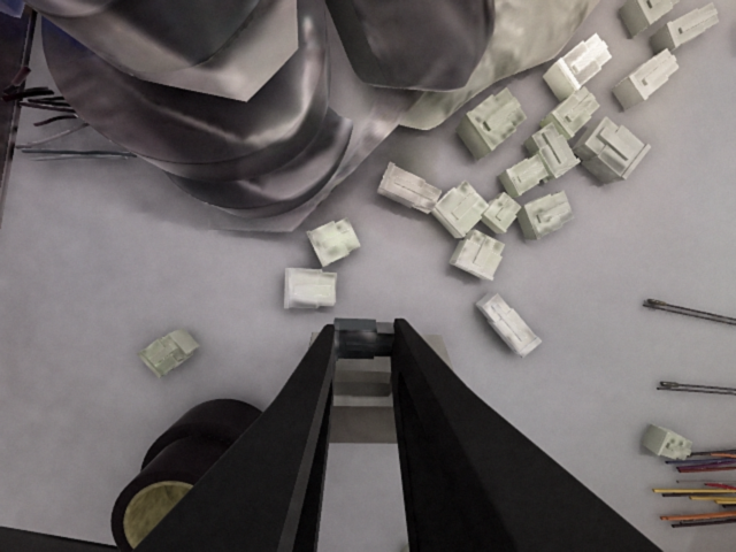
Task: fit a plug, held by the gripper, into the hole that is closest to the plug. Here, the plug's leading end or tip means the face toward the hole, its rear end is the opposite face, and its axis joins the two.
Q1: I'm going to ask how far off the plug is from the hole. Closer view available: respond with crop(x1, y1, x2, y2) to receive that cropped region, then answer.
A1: crop(310, 290, 430, 410)
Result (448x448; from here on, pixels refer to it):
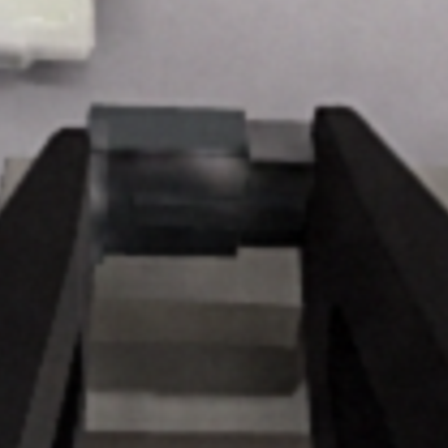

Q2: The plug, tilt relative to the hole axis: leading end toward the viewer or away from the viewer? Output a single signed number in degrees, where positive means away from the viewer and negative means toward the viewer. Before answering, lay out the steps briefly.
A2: If it were straight, the plug would be seen about 38° from end-on
It's seen about 45° from end-on
Its rear end leans 45 - 38 = 7° away from the viewer, so its leading end points toward the viewer
Final answer: -7

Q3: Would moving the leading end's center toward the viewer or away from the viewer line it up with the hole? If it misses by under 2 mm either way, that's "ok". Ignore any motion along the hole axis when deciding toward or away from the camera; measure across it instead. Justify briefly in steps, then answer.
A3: Leading end at (196, 238), hole at (191, 345)
Gap along the axis ≈ 15.7 mm
Pushed straight in, it lands at (190, 341)
Its miss has a component of 3.9 px away from the viewer
Scale that way ≈ 9.51 px/mm
Offset = 3.9 / 9.51 = 0.4 mm
Final answer: ok

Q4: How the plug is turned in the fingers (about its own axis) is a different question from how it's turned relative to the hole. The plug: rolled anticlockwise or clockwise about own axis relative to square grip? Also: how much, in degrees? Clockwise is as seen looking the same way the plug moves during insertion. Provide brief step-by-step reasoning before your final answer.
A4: Across its leading end, its midline runs from (84, 235) to (307, 241)
Square in the fingers, that would run from (84, 236) to (307, 241)
So it's rolled about 0°
Final answer: 0 deg

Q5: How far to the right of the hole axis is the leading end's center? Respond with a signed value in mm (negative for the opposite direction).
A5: -0.1

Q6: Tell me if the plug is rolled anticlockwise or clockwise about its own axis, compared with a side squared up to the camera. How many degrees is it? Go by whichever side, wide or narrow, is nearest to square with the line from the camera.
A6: 5 deg anticlockwise

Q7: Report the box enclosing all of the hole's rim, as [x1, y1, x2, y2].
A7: [68, 298, 312, 396]

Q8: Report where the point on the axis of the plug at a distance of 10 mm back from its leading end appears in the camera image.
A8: (204, 149)

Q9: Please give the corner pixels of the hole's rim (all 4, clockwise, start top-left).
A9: (79, 298), (302, 302), (312, 396), (68, 393)

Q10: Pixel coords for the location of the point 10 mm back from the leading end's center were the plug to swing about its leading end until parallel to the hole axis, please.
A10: (201, 160)
